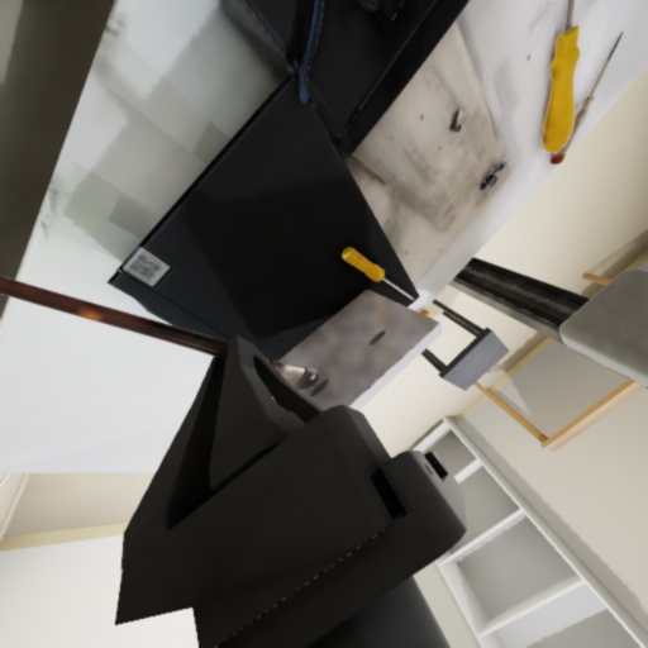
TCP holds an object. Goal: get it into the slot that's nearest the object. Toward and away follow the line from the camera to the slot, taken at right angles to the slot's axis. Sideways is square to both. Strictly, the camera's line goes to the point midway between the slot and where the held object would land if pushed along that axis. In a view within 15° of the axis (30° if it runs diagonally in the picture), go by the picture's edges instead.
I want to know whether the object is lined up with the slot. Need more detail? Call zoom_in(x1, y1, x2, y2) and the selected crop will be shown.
zoom_in(220, 300, 350, 430)
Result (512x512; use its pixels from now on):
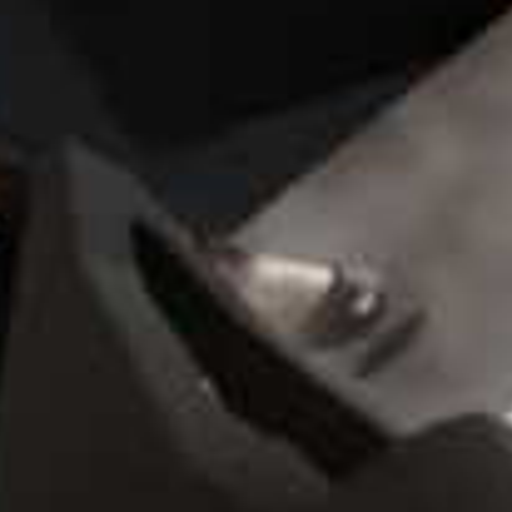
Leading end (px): (378, 325)
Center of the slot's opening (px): (391, 345)
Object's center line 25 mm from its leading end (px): (320, 306)
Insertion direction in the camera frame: [0.39, 0.67, 0.63]
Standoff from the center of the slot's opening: 11 mm
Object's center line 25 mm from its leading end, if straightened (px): (327, 263)
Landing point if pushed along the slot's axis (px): (397, 349)
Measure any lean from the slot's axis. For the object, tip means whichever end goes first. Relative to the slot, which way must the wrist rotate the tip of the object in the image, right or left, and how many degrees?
Left, 14.6 degrees
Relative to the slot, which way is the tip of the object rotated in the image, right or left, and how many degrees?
Right, 14.6 degrees
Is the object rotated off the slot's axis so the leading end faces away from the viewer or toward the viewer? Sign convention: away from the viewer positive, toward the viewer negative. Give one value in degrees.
+14.6
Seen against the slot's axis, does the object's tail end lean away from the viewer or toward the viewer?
Toward
